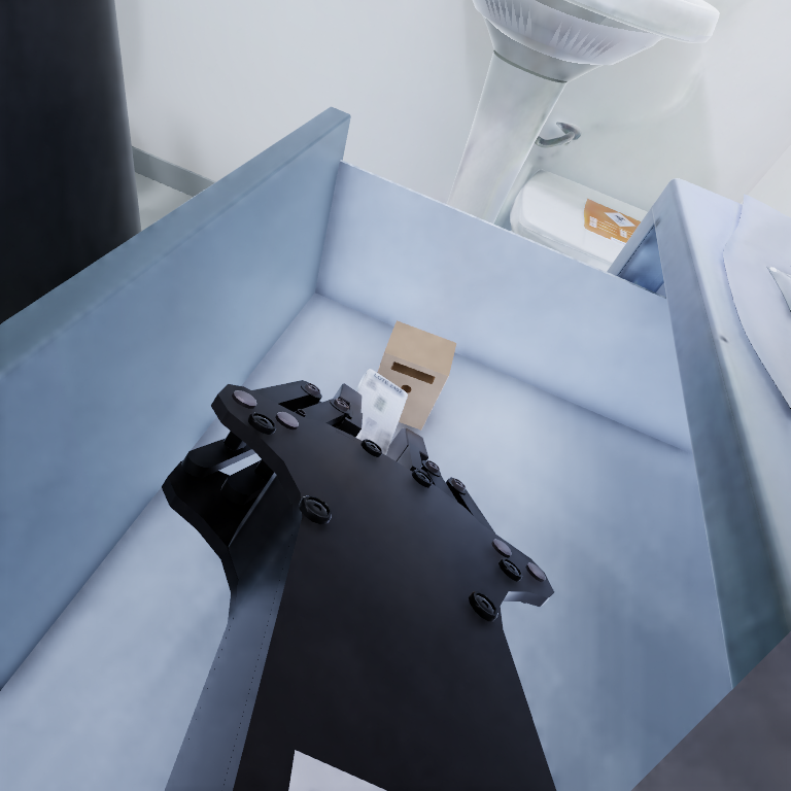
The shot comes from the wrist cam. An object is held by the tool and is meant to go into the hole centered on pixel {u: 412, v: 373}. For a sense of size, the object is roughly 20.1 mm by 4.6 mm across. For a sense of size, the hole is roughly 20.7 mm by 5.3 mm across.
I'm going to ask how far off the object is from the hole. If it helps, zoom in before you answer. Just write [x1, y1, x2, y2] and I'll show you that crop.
[280, 310, 470, 500]
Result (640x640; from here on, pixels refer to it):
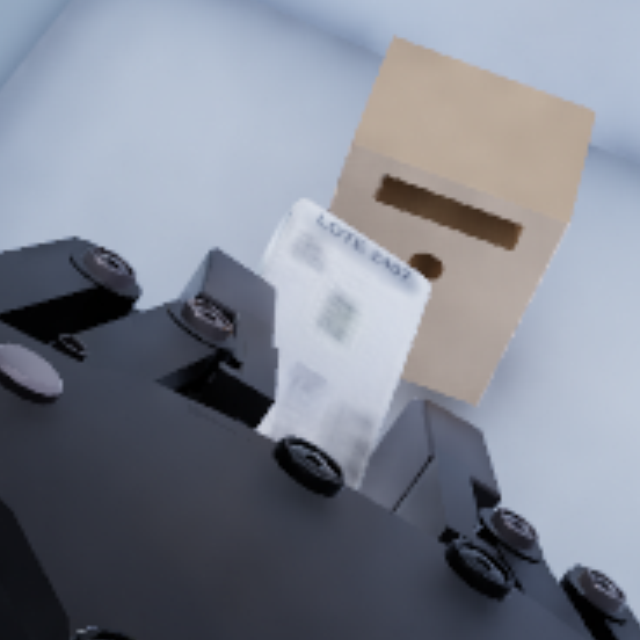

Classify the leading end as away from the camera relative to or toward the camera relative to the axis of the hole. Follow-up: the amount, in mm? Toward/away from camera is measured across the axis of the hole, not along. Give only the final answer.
toward, 9.2 mm

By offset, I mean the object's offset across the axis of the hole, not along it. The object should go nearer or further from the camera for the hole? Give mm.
Further, 9.2 mm.
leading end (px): (359, 248)

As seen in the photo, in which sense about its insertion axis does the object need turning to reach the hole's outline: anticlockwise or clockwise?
anticlockwise

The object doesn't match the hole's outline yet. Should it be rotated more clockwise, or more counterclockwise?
It should be rotated more counterclockwise.
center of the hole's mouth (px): (448, 212)
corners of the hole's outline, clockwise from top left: (382, 173), (525, 226), (513, 251), (372, 199)
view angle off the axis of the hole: 43°
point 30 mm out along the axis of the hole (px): (399, 369)
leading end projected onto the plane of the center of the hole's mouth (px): (398, 141)

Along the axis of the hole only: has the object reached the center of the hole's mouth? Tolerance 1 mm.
no
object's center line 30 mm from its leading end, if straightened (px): (294, 427)

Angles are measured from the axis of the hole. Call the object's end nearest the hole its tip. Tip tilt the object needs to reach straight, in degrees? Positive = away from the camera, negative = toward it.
-6°

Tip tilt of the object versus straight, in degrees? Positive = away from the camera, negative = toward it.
+6°

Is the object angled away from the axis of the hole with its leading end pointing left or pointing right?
right

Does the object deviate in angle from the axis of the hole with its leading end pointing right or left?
right
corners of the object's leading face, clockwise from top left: (301, 192), (435, 281), (415, 302), (283, 215)

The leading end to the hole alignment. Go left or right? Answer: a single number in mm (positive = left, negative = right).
-9.5
